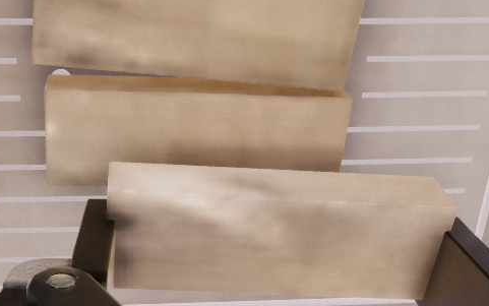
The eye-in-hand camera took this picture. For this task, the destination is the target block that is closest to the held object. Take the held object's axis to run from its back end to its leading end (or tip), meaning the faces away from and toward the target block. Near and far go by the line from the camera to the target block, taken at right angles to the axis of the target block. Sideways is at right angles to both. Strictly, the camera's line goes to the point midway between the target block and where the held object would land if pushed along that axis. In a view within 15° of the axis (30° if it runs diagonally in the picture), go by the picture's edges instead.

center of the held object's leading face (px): (265, 216)
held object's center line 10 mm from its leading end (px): (272, 237)
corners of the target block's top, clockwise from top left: (44, 89), (353, 100), (335, 195), (46, 187)
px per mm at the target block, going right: 4.0
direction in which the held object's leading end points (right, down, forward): [-0.02, -0.51, 0.86]
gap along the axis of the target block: 1.52 cm
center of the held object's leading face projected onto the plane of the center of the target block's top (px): (253, 190)

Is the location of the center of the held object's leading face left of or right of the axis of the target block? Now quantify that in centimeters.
0.89 cm right

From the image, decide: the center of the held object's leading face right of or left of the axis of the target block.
right

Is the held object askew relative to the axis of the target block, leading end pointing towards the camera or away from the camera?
towards

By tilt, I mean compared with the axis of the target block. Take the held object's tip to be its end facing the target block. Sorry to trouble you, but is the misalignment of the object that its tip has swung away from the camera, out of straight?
No

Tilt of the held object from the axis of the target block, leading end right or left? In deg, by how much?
3 degrees right

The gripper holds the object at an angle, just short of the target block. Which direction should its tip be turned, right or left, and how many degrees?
Left, 3 degrees

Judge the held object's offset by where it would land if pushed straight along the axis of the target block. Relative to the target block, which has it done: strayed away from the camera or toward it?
away

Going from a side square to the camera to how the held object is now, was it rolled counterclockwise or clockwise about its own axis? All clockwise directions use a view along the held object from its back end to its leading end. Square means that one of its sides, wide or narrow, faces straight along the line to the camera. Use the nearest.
clockwise
